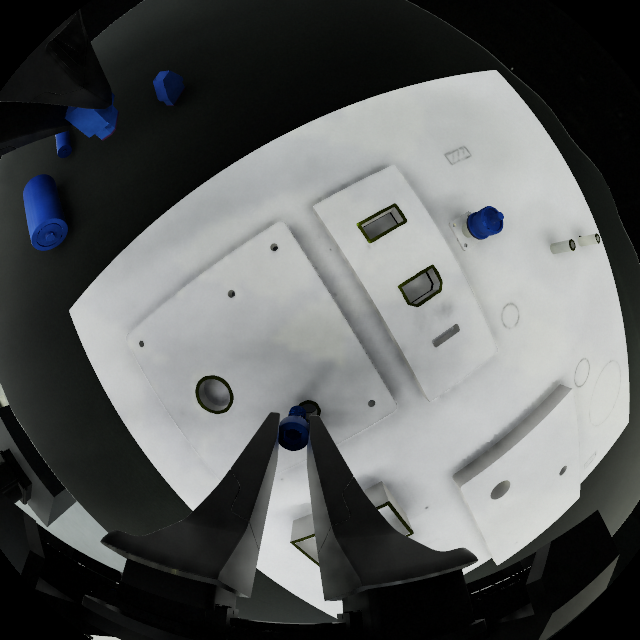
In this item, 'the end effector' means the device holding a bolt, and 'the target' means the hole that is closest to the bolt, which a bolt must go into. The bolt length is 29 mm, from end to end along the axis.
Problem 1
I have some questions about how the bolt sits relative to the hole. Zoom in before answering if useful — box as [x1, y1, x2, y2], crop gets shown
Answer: [240, 370, 340, 470]
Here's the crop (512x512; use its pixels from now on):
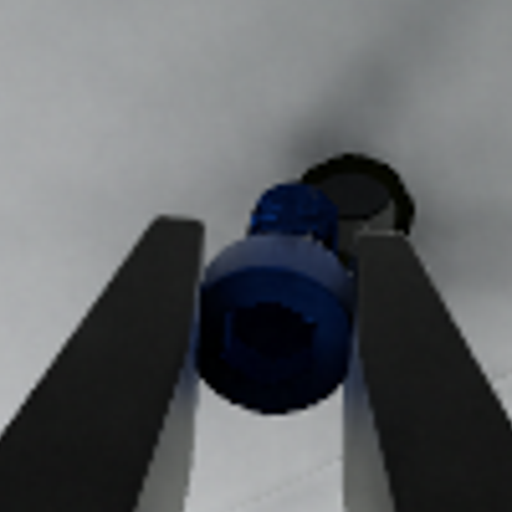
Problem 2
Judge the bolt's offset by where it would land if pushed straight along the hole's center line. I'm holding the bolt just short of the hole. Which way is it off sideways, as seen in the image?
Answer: Left.
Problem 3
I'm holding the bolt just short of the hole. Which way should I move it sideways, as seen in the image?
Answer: Right.
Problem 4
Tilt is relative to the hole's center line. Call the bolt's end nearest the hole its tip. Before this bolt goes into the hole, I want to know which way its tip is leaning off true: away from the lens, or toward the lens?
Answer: Away from the lens
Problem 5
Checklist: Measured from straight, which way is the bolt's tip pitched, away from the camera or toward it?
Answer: The tip is pitched 4° away from the camera.
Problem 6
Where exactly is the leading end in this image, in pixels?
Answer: (295, 220)
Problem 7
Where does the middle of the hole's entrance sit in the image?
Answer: (350, 214)
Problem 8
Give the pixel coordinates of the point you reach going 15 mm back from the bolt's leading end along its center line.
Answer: (283, 279)
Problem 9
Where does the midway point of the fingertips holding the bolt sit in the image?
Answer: (263, 263)
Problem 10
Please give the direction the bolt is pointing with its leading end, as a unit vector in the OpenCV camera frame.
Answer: [-0.01, 0.00, 1.00]
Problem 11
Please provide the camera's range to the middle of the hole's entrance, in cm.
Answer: 13.7 cm
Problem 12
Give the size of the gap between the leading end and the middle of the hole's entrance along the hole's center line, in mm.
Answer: 4.5
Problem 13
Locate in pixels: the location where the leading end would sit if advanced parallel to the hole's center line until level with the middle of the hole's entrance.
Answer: (299, 202)
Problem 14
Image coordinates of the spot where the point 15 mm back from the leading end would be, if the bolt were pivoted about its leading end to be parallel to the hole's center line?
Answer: (282, 289)
